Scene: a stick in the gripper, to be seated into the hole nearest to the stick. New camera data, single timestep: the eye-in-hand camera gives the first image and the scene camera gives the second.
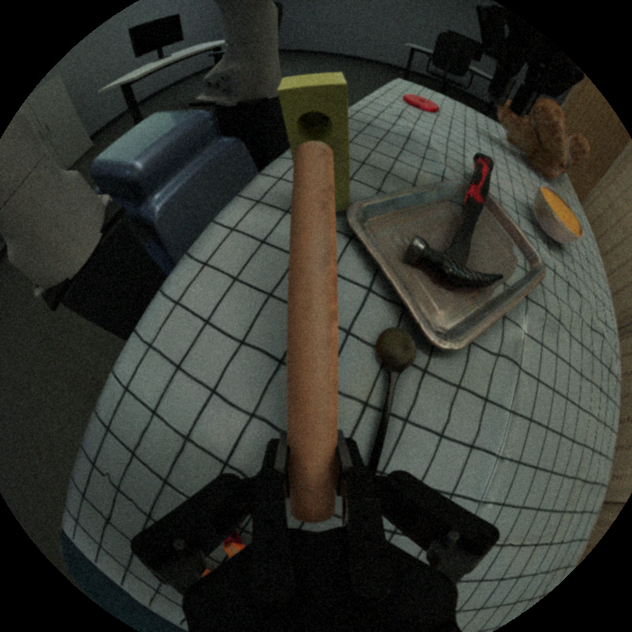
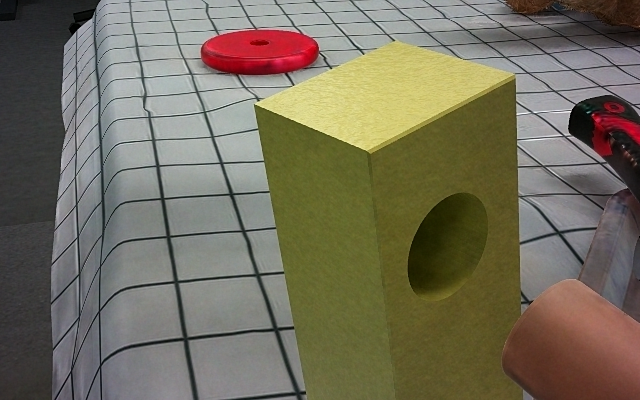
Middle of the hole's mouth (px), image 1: (314, 126)
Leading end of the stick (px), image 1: (313, 153)
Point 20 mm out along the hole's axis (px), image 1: (314, 137)
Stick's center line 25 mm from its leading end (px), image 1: (313, 177)
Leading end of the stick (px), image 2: (539, 325)
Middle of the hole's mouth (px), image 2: (449, 247)
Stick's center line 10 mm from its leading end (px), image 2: (573, 352)
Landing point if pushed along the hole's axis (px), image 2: (448, 278)
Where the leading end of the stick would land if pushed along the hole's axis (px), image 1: (313, 136)
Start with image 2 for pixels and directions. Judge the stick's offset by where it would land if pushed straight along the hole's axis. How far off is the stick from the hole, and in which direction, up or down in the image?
7.1 mm down
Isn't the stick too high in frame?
No
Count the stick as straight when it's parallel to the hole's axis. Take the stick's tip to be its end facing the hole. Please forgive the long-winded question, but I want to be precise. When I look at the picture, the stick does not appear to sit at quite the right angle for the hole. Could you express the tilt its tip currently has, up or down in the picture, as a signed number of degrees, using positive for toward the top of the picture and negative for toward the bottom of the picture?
+10°
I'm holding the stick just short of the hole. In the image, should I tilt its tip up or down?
Down
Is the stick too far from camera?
Yes
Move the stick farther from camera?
No
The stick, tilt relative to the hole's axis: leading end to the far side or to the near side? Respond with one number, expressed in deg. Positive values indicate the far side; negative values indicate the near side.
-8
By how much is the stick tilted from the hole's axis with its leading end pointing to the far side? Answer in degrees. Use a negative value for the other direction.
-8
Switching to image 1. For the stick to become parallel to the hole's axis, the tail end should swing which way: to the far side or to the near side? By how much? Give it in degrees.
13° to the near side
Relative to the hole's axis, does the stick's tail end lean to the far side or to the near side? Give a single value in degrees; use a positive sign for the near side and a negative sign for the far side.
-13
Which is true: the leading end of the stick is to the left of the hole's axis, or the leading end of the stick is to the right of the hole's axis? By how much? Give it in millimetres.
0.1 mm left
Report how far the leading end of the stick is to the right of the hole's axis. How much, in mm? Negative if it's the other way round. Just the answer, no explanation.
-0.1
